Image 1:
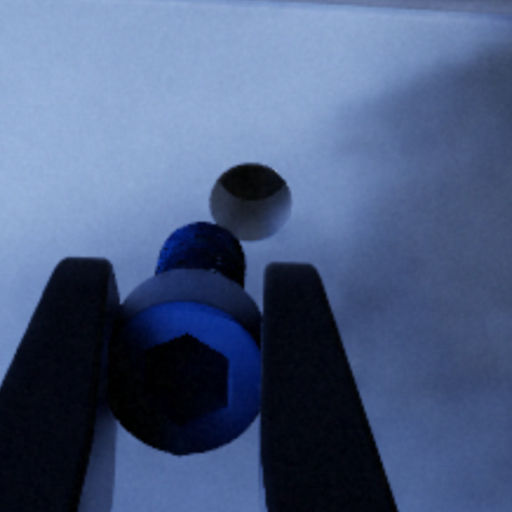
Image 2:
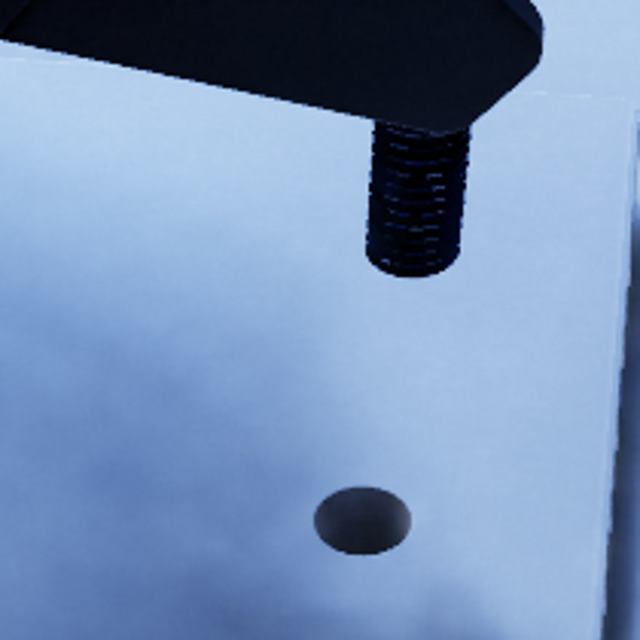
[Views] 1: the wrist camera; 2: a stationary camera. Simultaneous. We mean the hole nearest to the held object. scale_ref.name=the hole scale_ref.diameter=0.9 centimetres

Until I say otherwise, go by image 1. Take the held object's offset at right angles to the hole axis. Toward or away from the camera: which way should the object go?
Away from the camera

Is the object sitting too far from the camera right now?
No

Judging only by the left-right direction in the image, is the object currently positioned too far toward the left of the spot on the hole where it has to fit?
Yes

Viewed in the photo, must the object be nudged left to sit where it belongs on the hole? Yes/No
No

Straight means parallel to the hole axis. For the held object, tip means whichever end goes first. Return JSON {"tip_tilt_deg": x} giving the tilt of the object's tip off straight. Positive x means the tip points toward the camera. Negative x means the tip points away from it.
{"tip_tilt_deg": -3}

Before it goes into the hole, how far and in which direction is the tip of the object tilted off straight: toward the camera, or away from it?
3° away from the camera
